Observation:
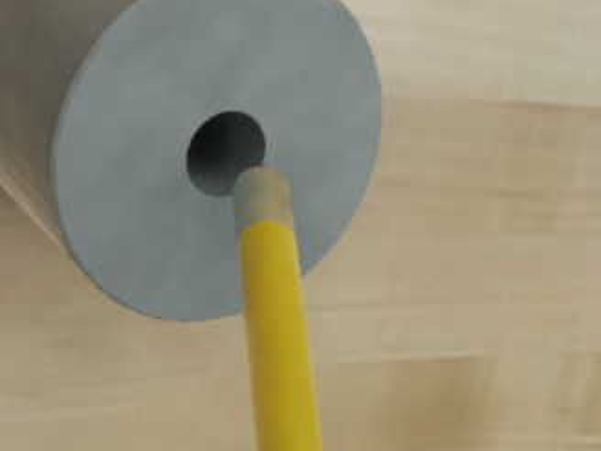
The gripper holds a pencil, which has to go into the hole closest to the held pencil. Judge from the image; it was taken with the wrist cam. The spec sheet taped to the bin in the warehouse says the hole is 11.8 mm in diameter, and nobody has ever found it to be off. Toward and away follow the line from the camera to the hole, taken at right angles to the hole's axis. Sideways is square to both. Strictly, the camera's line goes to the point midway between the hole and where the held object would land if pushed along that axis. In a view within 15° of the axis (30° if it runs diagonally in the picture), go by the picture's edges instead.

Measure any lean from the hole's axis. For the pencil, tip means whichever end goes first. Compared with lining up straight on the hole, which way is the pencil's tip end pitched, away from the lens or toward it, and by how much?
Away from the lens, 16°
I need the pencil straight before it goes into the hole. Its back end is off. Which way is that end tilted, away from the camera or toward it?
Toward the camera.
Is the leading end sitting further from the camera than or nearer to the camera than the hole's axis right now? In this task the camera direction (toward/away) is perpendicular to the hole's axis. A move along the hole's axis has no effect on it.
Nearer
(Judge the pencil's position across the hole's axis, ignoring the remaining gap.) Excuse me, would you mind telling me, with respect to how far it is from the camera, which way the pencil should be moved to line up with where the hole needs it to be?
Farther from the camera
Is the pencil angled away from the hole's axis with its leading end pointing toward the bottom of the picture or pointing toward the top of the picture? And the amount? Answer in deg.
Up, 20 degrees
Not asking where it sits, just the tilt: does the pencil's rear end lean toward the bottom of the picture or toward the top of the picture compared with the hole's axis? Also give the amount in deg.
Down, 20 degrees
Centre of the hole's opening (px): (226, 154)
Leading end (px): (259, 184)
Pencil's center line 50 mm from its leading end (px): (285, 421)
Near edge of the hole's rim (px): (197, 129)
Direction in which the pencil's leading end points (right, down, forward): [-0.10, -0.70, 0.70]
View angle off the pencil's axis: 29 degrees
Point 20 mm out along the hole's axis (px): (299, 217)
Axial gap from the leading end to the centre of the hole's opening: 1.32 cm
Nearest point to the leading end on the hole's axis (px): (273, 195)
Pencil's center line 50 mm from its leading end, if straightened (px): (478, 371)
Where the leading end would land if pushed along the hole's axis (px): (212, 143)
